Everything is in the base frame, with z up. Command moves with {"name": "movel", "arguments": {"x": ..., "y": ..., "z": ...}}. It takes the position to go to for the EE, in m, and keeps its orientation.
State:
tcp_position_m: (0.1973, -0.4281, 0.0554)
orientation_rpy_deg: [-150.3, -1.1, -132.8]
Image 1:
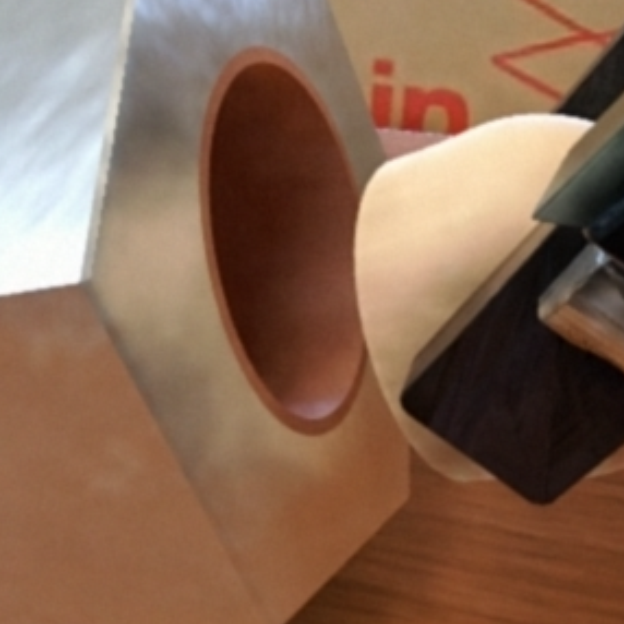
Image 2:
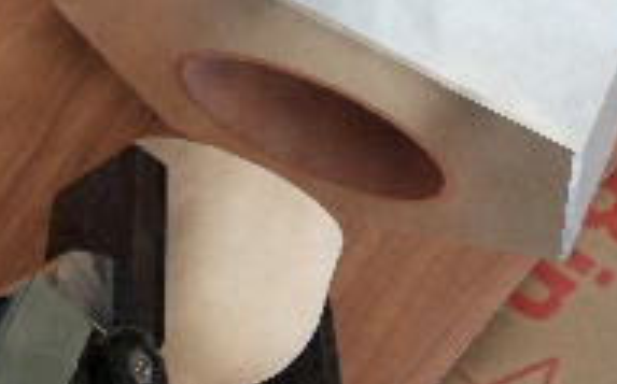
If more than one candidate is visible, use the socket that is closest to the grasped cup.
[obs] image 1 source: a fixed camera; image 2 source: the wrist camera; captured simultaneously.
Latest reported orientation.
[-150.3, -1.1, -132.8]
